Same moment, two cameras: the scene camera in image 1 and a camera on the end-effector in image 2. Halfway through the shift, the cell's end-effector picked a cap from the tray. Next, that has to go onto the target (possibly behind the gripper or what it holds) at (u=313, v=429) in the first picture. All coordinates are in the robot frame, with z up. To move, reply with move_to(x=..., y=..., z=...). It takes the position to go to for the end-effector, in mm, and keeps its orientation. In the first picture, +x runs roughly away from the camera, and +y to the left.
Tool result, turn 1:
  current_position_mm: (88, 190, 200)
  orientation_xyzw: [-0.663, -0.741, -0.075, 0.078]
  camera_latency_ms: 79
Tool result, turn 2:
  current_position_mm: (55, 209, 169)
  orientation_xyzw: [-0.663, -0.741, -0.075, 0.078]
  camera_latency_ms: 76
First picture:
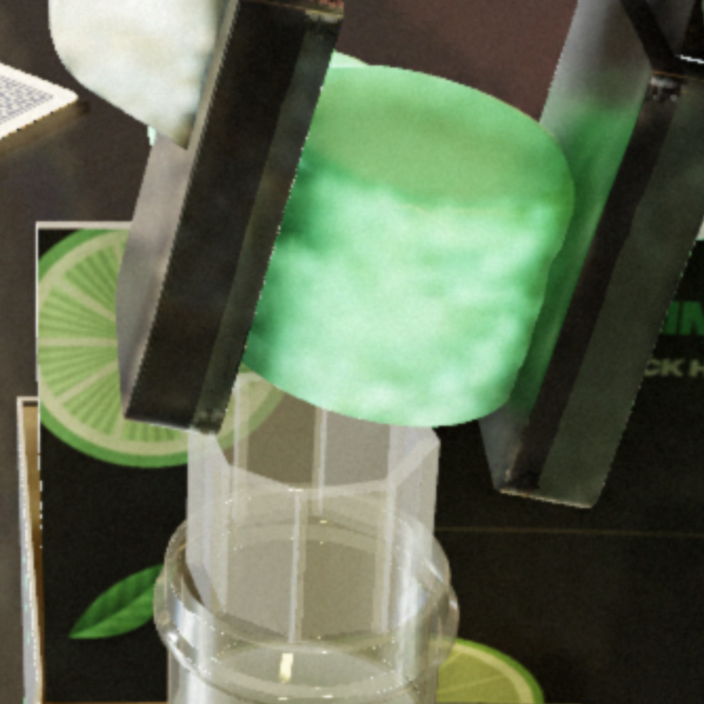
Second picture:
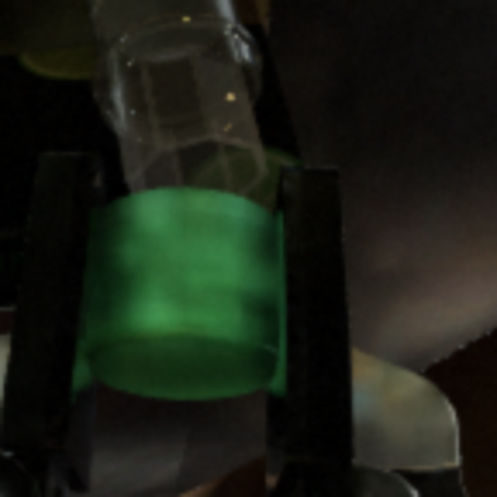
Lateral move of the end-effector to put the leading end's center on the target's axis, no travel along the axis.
move_to(x=56, y=213, z=169)
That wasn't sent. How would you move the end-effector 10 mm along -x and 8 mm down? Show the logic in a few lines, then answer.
Now at (55, 209, 169)
Move by (-10, 0, -8)
x: 55 - 10 = 45
y: 209 + 0 = 209
z: 169 - 8 = 161
=> move_to(x=45, y=209, z=161)
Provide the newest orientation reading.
[-0.663, -0.741, -0.075, 0.078]
